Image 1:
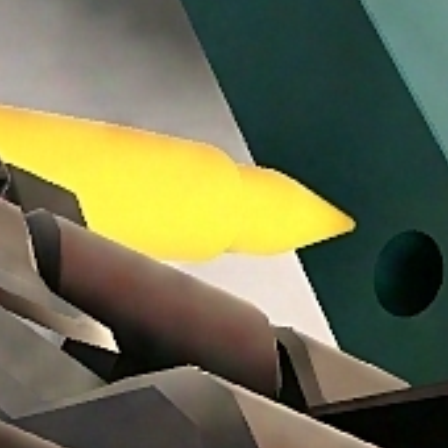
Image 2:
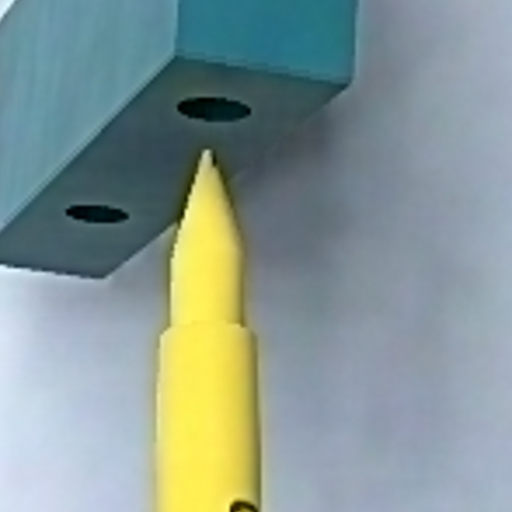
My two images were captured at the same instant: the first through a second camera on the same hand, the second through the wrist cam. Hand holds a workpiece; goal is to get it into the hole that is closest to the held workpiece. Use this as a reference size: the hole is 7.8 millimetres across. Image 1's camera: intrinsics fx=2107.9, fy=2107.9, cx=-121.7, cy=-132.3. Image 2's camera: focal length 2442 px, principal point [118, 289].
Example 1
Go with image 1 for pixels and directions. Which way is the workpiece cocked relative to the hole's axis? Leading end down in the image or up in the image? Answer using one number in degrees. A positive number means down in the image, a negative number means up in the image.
-7
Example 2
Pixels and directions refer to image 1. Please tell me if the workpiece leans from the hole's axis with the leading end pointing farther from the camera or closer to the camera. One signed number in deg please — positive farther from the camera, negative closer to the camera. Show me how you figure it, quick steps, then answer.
Leading end at [352, 224]
30 mm back along its center line: [134, 194]
If it were straight, that would be at [111, 140]
The difference has a component of 33.9 px closer to the camera
At about 8.06 px/mm, that's 33.9 / 8.06 = 4.2 mm
Its tail end leans asin(4.2 / 30) = 8° that way, so its leading end points farther from the camera
Answer: +8
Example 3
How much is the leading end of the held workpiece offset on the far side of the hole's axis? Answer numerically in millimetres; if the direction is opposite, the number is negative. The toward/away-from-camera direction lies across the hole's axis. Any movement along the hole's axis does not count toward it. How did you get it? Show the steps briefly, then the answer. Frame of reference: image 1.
Image 1: leading end at [352, 224], hole at [407, 273]
Image 2: leading end at [208, 148], hole at [213, 109]
Let g be the gap along the axis, d the offset away from image 1's camera, and s the offset downward in image 1
s ≈ -2.5 mm
In image 1 it looks 5.8 mm out along the axis: 0.66 g + 0.75 d + 0.01 s = 5.8
In image 2 it looks 4.2 mm out along the axis: 0.95 g + 0.29 d - 0.11 s = 4.2
Solving: g = 2.4 mm, d = 5.6 mm
Answer: +5.6
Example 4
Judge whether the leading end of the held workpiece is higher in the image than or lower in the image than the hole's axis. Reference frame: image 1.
Higher
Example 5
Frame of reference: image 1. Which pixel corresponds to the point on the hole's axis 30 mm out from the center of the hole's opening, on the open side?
[166, 191]
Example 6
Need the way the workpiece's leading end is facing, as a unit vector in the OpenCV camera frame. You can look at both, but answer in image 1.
[0.74, 0.19, 0.65]
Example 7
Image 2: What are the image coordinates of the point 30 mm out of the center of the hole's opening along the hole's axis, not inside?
[194, 391]
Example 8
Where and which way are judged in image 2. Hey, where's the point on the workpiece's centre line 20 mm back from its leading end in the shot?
[208, 321]
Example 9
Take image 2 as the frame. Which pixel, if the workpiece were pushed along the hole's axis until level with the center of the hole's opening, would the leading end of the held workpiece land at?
[209, 127]
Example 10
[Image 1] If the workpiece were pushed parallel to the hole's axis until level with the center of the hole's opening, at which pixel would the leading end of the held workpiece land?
[370, 231]
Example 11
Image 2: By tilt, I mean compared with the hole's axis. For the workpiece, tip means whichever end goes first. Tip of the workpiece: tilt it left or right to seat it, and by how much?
Right by 3°
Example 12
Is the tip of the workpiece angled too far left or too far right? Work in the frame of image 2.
Too far left
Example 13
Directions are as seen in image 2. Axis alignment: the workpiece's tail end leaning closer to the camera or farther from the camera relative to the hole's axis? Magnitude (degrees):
10° closer
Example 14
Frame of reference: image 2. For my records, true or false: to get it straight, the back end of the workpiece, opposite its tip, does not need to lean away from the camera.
False
